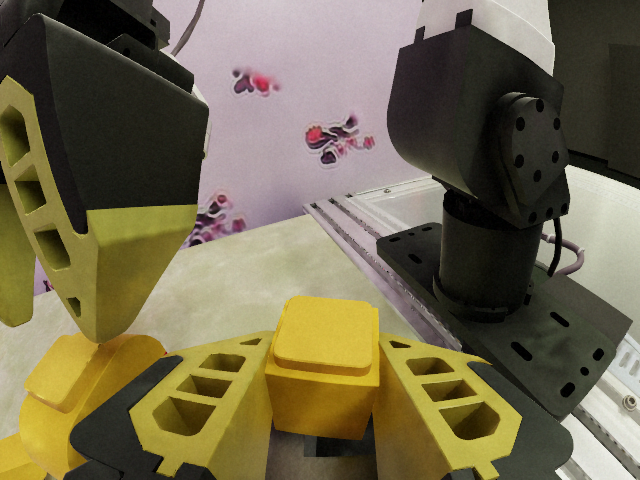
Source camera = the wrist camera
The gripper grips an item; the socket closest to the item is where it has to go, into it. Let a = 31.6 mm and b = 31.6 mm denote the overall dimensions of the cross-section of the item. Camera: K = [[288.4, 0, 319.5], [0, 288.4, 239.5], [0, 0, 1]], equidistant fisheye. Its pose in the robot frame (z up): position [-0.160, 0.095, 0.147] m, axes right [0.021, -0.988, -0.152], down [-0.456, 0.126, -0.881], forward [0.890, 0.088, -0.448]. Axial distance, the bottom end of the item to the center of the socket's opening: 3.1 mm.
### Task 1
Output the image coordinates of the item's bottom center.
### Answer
[323, 401]
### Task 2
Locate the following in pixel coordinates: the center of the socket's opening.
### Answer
[347, 418]
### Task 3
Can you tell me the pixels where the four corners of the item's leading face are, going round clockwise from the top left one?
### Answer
[292, 365], [365, 373], [361, 440], [275, 429]
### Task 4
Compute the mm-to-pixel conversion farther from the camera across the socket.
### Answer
2.2
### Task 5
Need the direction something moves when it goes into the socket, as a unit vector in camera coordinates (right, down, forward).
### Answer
[0.15, 0.88, 0.45]
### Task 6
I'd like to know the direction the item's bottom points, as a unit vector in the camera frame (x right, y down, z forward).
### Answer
[-0.01, 0.88, 0.48]
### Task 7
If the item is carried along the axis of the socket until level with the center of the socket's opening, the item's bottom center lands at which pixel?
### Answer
[324, 404]
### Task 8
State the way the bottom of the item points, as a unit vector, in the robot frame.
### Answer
[0.02, 0.16, -0.99]
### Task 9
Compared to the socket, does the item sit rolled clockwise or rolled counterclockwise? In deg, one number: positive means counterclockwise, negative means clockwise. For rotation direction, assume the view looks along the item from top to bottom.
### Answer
-5.7
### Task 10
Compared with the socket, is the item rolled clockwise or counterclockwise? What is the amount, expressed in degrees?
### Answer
clockwise, 5.7°
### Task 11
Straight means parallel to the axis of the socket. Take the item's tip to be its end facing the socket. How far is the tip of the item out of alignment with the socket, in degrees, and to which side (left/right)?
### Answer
9.1 degrees, left
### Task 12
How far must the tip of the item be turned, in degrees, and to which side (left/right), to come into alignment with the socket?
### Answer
9.1 degrees, right
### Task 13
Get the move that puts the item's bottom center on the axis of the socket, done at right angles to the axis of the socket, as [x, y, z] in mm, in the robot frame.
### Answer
[-7.1, -8.9, 0.0]
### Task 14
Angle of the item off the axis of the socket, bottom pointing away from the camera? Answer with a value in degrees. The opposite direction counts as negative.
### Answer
3.0
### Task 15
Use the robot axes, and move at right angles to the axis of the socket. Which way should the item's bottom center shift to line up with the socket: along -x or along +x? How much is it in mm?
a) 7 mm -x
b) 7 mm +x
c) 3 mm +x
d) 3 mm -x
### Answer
a
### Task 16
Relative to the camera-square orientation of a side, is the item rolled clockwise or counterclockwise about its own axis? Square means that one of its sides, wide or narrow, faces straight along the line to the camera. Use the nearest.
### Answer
clockwise
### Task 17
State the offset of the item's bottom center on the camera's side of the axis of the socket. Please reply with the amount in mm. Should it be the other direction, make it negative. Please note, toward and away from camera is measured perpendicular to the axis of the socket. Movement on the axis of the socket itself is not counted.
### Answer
-9
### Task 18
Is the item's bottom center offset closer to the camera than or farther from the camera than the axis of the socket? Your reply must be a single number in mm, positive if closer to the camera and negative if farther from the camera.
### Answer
-9
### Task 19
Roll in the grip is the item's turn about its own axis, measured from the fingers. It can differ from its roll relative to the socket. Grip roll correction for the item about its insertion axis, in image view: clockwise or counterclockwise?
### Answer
counterclockwise
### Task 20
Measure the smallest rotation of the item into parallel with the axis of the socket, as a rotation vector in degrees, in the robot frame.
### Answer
[-9, 1, 0]
